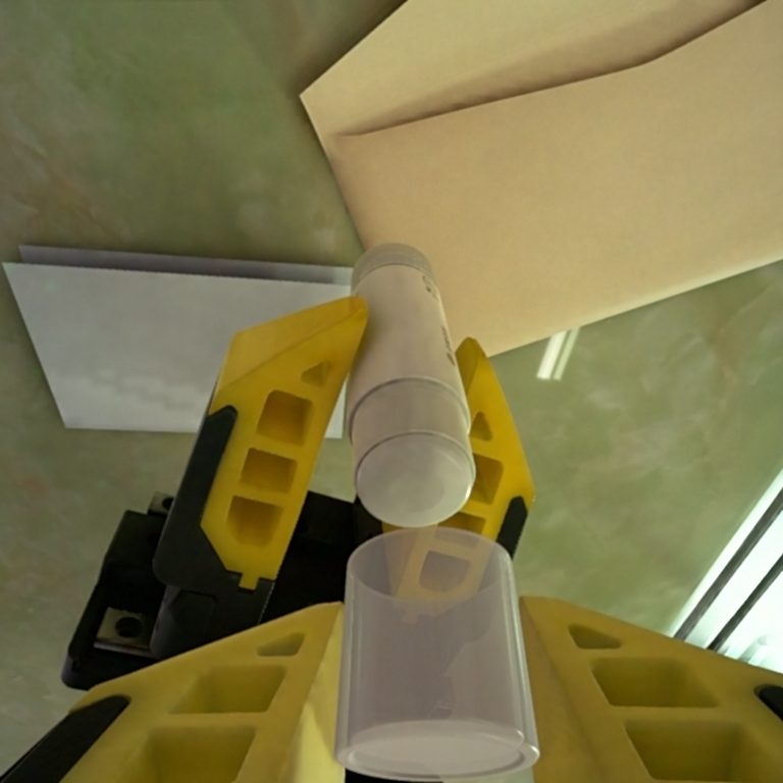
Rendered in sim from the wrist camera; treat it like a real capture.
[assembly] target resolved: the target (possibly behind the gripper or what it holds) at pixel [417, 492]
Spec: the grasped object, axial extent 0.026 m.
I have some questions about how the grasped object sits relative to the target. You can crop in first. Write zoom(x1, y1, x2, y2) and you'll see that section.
zoom(270, 333, 720, 783)
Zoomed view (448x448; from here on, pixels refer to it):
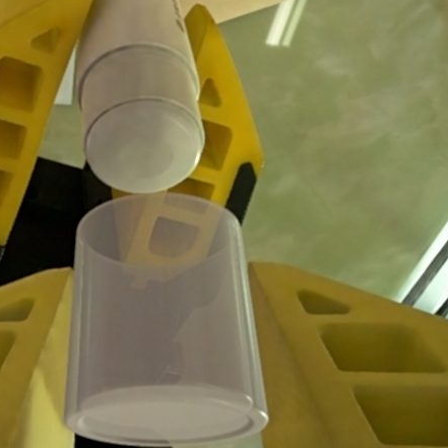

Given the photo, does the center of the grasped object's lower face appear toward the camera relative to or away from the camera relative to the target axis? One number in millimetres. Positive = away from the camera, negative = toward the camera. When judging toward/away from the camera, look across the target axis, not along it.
+0.4

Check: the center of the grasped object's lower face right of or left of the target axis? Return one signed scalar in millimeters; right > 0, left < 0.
+0.2

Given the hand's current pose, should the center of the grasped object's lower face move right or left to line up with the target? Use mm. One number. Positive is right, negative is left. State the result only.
-0.2

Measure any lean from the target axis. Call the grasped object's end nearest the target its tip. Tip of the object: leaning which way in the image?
Right

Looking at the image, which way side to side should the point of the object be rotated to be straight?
Left

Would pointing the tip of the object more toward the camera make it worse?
Yes
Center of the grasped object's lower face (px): (158, 233)
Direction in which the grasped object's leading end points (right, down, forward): [0.01, -0.73, 0.68]
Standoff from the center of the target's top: 16.2 mm
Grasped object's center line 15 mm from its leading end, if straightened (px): (171, 322)
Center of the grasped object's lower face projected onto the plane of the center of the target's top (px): (148, 160)
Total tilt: 13 degrees
